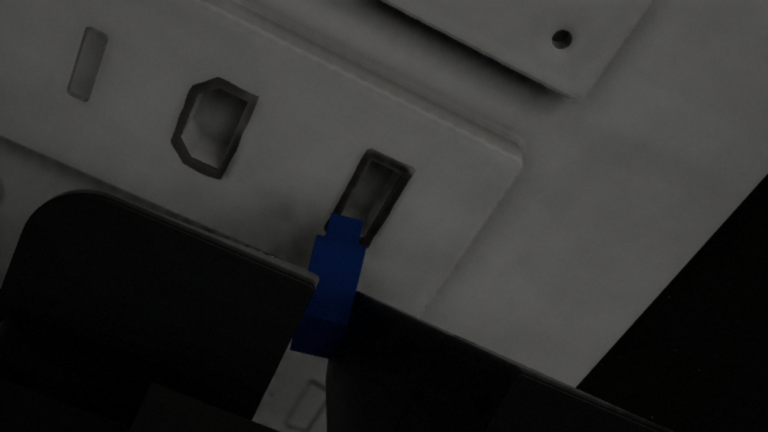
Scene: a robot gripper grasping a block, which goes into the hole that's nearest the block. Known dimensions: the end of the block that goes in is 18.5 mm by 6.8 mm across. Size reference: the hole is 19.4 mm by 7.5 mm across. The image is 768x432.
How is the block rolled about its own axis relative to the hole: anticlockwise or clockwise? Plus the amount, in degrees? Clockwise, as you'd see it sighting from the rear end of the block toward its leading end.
anticlockwise, 14°
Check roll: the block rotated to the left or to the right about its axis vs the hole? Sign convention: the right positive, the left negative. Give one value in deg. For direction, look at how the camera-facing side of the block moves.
-14
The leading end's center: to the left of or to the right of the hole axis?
left
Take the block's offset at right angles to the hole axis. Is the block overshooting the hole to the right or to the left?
left
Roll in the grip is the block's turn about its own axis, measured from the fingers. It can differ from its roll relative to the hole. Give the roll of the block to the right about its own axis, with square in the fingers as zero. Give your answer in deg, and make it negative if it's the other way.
-13
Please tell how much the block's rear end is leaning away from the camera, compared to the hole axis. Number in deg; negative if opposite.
4
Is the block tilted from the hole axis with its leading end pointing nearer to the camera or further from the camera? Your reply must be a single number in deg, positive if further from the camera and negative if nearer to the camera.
-4
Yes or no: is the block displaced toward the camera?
No
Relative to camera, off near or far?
Far
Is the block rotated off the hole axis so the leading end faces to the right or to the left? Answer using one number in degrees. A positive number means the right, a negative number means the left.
1
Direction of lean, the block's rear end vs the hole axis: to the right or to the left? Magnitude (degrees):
left, 1°
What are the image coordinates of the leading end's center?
(339, 250)
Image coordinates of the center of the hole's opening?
(367, 201)
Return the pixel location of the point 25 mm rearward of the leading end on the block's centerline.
(319, 333)
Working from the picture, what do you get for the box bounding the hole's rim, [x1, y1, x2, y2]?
[333, 159, 403, 240]
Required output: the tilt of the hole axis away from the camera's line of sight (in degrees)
31°
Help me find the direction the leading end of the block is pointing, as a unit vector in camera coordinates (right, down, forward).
[0.10, -0.58, 0.81]
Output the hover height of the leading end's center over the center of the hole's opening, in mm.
11.3 mm
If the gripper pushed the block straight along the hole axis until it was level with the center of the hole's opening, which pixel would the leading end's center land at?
(345, 222)
